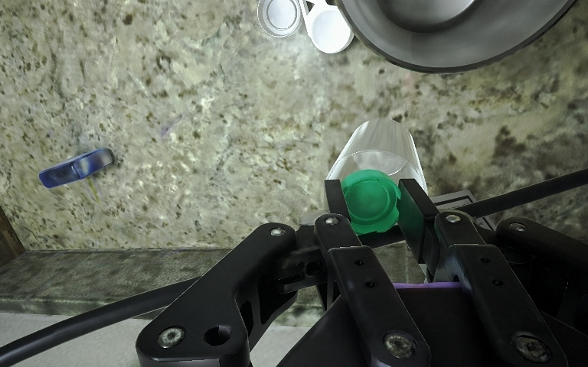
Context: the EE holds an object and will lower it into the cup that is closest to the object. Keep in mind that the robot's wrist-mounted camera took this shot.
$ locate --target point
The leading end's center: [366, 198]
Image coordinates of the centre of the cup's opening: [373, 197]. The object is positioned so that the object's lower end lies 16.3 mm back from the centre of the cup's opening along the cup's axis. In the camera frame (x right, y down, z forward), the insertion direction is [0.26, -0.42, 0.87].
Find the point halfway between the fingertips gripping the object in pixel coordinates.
[367, 197]

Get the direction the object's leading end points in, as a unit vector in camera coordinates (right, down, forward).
[0.01, -0.38, 0.92]

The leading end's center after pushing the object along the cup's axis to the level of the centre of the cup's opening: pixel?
[369, 183]

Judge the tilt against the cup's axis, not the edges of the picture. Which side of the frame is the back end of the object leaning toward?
Right

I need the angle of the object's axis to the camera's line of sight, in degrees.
27

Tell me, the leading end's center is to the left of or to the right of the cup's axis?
left

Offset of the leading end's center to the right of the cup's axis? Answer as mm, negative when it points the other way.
-3

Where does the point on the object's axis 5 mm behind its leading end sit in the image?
[368, 202]

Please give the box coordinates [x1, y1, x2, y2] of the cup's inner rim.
[326, 152, 424, 238]

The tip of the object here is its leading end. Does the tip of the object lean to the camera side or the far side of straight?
It leans to the far side, by 4°.

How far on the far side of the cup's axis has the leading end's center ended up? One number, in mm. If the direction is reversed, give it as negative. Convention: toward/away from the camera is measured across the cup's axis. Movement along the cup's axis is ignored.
-7

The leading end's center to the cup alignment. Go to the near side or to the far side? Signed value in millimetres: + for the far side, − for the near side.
+7

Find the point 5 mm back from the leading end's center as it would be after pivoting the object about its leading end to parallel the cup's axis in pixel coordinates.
[365, 203]

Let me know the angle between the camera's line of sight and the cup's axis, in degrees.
27
